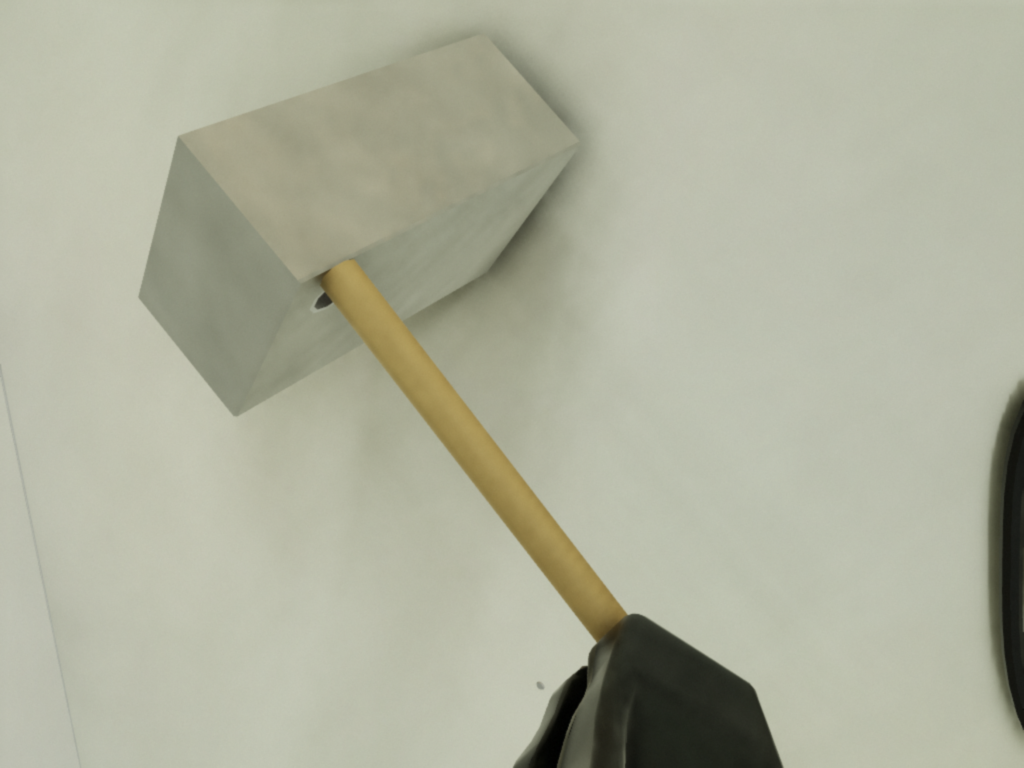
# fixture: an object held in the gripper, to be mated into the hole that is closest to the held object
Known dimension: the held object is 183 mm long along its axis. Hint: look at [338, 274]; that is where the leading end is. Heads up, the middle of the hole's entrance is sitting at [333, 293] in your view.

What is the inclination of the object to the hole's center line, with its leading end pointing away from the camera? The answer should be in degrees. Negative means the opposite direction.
5

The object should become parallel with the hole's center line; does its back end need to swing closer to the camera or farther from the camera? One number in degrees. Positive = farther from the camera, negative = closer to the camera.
5

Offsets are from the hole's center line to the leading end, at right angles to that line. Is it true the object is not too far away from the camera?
Yes

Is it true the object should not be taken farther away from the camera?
No

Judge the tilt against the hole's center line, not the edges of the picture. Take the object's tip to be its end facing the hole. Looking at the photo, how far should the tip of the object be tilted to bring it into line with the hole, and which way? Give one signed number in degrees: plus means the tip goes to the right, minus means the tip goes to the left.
-2°
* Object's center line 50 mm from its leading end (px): [542, 537]
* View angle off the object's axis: 67°
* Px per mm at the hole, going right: 6.3

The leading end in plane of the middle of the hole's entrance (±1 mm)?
Yes
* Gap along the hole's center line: 1 mm
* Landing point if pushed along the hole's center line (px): [336, 271]
